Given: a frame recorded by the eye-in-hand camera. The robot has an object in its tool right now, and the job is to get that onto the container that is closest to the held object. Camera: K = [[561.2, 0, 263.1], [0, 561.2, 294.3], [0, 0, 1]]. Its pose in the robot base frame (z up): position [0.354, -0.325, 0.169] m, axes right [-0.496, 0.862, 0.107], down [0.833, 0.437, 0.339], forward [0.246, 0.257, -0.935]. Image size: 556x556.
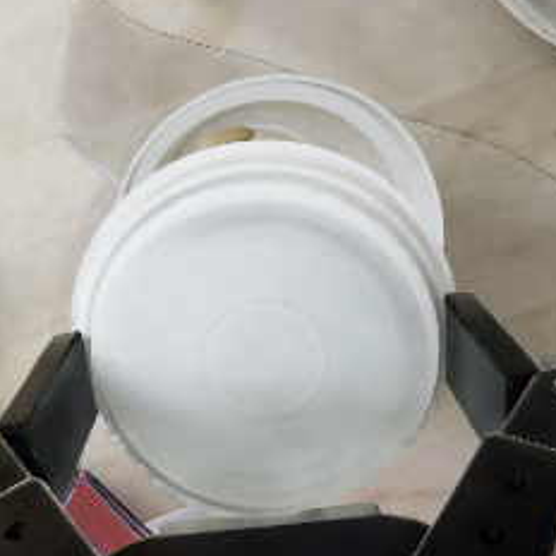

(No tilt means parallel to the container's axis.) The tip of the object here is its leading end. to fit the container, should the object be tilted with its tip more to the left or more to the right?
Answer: left

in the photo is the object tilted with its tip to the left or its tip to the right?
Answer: right

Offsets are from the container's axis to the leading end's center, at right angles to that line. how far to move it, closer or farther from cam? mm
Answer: closer, 13.9 mm

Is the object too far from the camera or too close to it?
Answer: Too far from the camera, by 13.9 mm.

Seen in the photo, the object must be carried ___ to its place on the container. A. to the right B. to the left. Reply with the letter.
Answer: A

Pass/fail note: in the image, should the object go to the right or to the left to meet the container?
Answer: To the right

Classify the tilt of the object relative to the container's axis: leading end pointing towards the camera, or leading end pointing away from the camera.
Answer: away

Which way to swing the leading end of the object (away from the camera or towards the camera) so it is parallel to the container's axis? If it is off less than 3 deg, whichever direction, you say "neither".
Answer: towards

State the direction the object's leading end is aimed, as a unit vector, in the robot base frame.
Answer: [0.02, 0.14, -0.99]

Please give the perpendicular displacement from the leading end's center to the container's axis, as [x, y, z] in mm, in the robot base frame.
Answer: [-18.4, -2.2, 0.0]

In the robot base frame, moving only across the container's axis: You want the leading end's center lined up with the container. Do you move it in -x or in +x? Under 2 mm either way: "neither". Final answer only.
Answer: -x

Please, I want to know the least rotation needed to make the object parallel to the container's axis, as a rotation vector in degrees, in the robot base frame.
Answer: [-8, 1, 0]
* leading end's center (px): (263, 345)
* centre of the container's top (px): (282, 258)
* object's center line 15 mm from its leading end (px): (262, 367)
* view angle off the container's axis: 18 deg
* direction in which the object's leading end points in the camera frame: [0.00, -0.26, 0.97]
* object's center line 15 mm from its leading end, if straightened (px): (270, 373)
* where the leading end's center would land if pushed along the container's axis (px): (256, 317)
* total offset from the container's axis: 18.5 mm
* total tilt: 8 deg
